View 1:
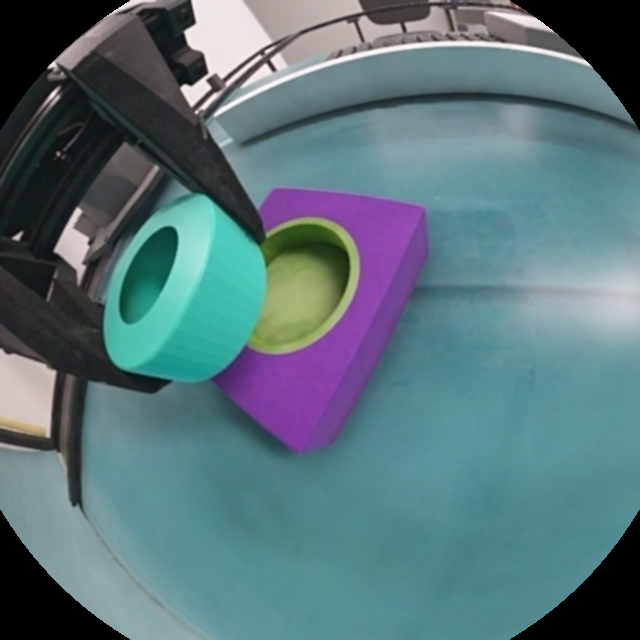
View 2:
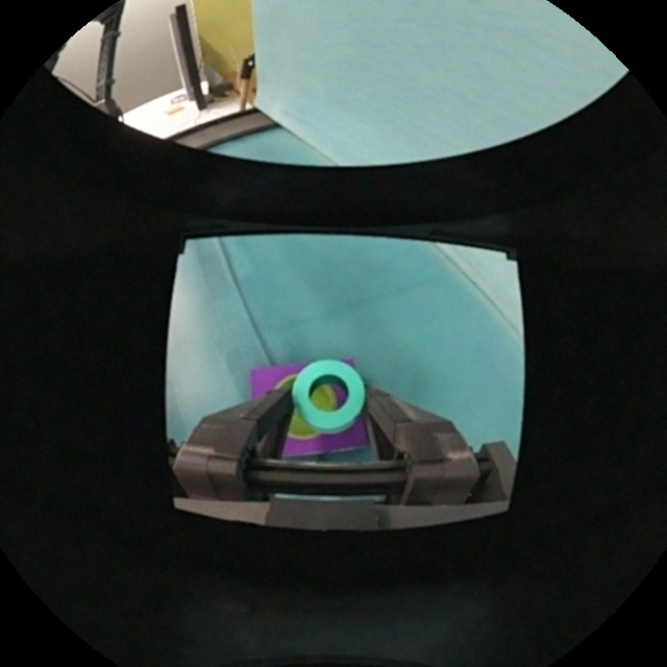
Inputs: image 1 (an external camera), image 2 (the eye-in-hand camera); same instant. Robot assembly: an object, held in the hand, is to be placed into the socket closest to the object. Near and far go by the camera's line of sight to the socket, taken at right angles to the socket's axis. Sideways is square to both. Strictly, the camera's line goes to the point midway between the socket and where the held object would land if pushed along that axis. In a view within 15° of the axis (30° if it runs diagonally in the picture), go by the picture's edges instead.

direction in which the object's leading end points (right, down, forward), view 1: [0.36, 0.29, 0.89]
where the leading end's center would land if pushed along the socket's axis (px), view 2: (329,407)
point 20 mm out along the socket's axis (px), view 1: (247,245)
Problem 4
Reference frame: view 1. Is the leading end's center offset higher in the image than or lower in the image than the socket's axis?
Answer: lower
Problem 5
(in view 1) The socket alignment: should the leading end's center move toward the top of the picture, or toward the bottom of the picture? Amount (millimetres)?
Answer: up, 19.5 mm
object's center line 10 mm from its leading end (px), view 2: (328,397)
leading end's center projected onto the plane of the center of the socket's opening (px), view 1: (248,325)
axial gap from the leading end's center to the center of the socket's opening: 21.0 mm
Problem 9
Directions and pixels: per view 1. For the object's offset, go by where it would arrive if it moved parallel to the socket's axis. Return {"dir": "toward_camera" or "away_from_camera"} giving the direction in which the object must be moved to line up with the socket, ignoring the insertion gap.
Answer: {"dir": "toward_camera"}
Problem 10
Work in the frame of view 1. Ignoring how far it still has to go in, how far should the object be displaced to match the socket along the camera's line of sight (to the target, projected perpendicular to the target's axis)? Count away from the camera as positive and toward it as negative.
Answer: -1.9 mm
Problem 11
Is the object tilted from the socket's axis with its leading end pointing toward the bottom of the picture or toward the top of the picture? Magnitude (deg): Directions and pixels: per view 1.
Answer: 0°
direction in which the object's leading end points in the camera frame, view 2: [-0.01, 0.50, 0.86]
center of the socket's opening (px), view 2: (302,405)
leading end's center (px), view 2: (328,401)
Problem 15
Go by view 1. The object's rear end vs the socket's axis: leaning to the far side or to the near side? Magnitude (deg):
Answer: near side, 4°
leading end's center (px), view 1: (200,301)
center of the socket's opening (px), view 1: (284,278)
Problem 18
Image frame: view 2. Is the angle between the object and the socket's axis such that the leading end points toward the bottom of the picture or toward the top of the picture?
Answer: down
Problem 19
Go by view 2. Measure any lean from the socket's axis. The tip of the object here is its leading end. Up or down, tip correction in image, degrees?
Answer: Up 4°
